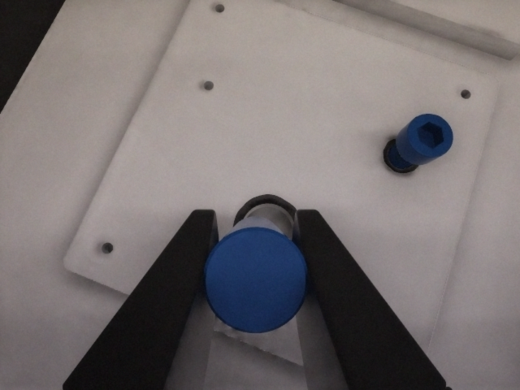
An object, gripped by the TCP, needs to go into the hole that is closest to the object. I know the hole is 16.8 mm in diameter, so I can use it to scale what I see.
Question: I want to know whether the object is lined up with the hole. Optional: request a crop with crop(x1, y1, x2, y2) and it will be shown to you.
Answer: crop(160, 140, 310, 290)
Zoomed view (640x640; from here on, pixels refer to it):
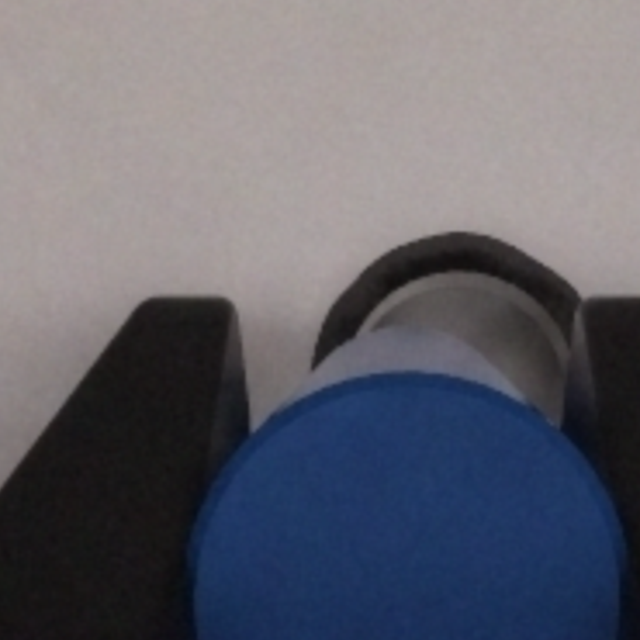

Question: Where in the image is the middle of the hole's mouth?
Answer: [460, 384]

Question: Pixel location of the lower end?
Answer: [405, 439]

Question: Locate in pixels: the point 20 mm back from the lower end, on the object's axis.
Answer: [406, 480]

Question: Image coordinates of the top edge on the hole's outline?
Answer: [460, 269]

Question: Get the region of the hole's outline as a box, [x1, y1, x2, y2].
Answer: [344, 270, 575, 502]

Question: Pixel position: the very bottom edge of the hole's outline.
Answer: [461, 504]

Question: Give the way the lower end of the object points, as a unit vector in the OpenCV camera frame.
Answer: [-0.02, 0.03, 1.00]

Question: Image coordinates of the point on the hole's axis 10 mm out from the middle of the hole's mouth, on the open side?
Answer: [466, 371]

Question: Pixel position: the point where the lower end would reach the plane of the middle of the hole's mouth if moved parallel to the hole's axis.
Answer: [405, 442]

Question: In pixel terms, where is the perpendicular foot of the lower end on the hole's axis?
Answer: [462, 379]

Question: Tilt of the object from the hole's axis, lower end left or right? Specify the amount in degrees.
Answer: 0°

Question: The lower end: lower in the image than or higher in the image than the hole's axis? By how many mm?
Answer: 4 mm lower

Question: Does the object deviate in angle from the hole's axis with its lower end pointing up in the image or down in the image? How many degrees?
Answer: 9° up

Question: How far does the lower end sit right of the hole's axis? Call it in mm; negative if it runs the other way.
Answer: -4

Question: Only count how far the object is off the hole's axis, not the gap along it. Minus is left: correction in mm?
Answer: 4 mm
